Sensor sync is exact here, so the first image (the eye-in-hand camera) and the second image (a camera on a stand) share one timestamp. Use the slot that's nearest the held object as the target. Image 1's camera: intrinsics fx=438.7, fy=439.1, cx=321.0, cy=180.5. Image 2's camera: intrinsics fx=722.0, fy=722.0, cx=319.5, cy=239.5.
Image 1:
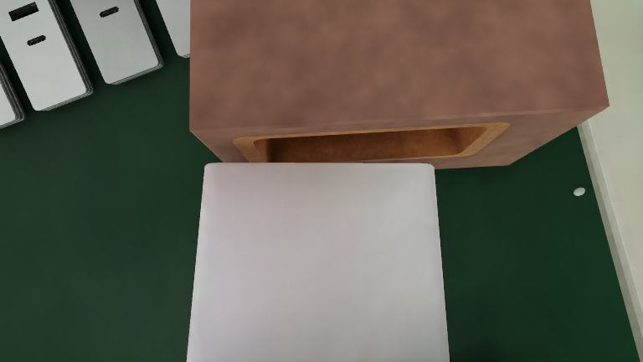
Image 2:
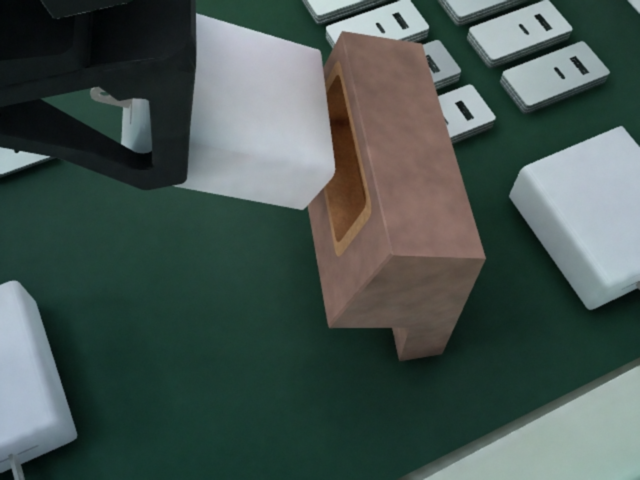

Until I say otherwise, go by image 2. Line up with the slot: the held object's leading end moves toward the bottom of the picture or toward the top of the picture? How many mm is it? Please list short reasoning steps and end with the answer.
Leading end at (310, 129), slot at (337, 157)
Gap along the axis ≈ 7.4 mm
Pushed straight in, it lands at (330, 131)
Its miss has a component of 25.6 px toward the top of the picture
Scale that way ≈ 2.92 px/mm
Offset = 25.6 / 2.92 = 8.8 mm
Final answer: 8.8 mm down
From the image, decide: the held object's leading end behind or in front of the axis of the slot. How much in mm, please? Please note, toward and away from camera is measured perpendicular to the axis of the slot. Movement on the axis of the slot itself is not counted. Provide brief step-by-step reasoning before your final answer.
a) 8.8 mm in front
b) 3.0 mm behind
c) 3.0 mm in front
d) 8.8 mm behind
Image 2: leading end at (310, 129), slot at (337, 157)
Image 1: leading end at (319, 180), slot at (366, 148)
Let g be the gap along the axis, d the offset away from image 2's camera, and s the offset downward in image 2
s ≈ -8.8 mm
In image 2 it looks 10.2 mm out along the axis: 0.92 g + 0.39 d + 0.01 s = 10.2
In image 1 it looks -12.4 mm across the axis (right is positive): -0.69 d + 0.72 s = -12.4
Solving: g = 7.5 mm, d = 8.8 mm
Final answer: d
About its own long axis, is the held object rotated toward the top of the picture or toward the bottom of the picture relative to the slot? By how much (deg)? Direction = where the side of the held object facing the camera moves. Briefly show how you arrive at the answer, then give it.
Across its leading end, its midline runs from (304, 69) to (318, 194)
Matched to the slot, that would run from (303, 71) to (319, 193)
So it's rolled about 2° toward the bottom of the picture
Final answer: 2° down
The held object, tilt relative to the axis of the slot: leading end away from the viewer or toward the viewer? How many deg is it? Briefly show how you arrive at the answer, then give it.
If it were straight, the held object would be seen about 70° from end-on
It's seen about 66° from end-on
Its rear end leans 70 - 66 = 4° toward the viewer, so its leading end points away from the viewer
Final answer: 4° away
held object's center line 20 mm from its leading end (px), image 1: (319, 259)
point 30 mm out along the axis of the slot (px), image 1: (375, 267)
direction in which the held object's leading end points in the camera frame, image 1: [0.00, -0.95, 0.31]
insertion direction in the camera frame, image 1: [-0.05, -0.98, 0.19]
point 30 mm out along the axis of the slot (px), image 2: (253, 149)
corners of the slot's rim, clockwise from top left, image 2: (338, 70), (367, 204), (337, 245), (313, 118)
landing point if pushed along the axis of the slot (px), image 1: (318, 152)
